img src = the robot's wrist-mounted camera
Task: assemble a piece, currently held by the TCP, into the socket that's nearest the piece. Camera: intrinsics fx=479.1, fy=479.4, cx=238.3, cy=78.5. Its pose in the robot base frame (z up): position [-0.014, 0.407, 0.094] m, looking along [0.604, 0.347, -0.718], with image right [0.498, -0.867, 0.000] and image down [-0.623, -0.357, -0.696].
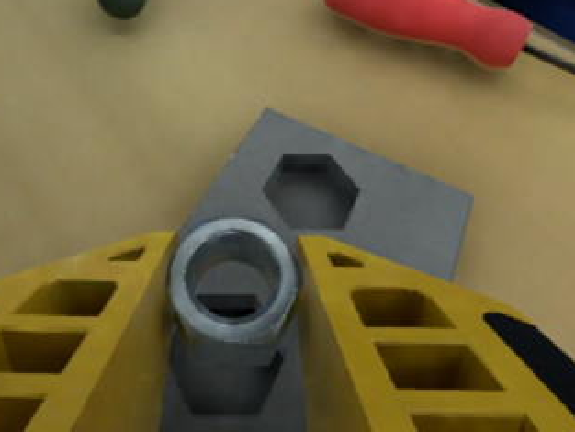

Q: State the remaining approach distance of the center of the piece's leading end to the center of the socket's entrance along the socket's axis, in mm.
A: Unclear when looking along the axis: roughly 13 to 26 mm. A side view would help.

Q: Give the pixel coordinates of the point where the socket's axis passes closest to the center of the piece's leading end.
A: (223, 314)

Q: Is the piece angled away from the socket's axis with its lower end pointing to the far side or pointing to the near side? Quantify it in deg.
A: Near side, 4°

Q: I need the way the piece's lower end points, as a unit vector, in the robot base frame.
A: [-0.07, -0.01, -1.00]

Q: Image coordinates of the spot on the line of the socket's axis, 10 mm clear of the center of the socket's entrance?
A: (224, 335)

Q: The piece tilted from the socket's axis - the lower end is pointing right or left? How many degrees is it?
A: Left, 1°

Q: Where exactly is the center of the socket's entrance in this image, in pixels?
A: (225, 349)

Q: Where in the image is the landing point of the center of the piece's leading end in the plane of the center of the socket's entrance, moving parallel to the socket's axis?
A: (233, 339)

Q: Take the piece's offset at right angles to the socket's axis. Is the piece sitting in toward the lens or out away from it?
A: out

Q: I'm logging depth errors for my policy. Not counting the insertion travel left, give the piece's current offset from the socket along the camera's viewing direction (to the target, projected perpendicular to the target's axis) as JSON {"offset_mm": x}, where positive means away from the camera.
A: {"offset_mm": 2.0}

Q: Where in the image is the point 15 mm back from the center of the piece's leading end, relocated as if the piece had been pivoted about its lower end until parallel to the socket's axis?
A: (231, 269)

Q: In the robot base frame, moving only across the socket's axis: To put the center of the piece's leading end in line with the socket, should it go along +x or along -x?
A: -x

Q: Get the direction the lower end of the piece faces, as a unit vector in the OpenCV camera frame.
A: [-0.02, 0.74, 0.67]

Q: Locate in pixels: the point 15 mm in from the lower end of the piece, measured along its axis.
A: (233, 263)

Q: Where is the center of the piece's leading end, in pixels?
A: (232, 302)

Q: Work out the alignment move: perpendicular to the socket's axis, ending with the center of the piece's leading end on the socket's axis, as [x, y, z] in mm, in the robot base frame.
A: [-2.7, 0.4, 0.0]
